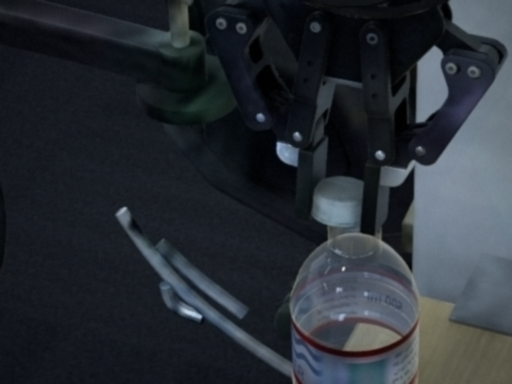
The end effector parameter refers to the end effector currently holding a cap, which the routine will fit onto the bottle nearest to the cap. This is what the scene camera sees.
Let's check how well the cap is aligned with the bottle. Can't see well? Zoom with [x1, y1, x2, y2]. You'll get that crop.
[280, 160, 420, 300]
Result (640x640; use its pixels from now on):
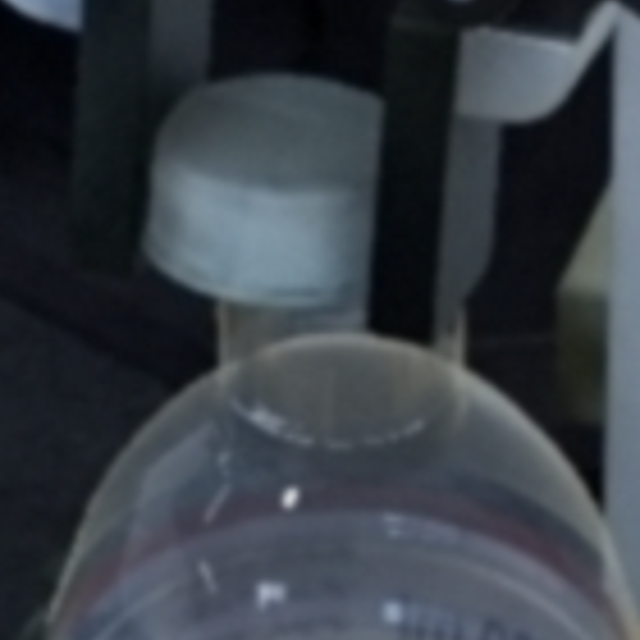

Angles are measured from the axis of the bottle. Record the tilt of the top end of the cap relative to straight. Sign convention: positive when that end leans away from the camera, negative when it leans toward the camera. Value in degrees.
9.0°

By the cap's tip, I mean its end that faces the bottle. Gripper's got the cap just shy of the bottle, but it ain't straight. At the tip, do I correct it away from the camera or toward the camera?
Away

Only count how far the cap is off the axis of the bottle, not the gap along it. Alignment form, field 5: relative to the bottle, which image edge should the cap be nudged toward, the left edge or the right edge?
Right edge

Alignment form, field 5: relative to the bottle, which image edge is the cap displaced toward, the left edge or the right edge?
Left edge

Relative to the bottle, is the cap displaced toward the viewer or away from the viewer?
Toward the viewer

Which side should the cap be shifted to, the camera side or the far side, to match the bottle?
The far side, 1.8 mm.

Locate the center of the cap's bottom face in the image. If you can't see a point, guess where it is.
[280, 237]

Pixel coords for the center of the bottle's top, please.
[340, 302]

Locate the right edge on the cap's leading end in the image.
[422, 244]

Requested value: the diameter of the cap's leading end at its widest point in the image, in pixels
283 px

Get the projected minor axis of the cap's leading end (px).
138 px

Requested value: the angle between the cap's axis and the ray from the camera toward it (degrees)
60.7 degrees

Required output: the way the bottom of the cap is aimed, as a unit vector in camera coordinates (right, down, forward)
[-0.03, 0.88, 0.48]

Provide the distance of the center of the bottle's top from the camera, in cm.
81.1 cm

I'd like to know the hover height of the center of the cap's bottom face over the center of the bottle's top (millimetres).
10.0 mm

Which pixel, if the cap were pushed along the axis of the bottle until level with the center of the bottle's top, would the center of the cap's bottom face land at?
[281, 313]

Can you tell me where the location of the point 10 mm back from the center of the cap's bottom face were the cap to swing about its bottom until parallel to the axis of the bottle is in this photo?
[279, 160]
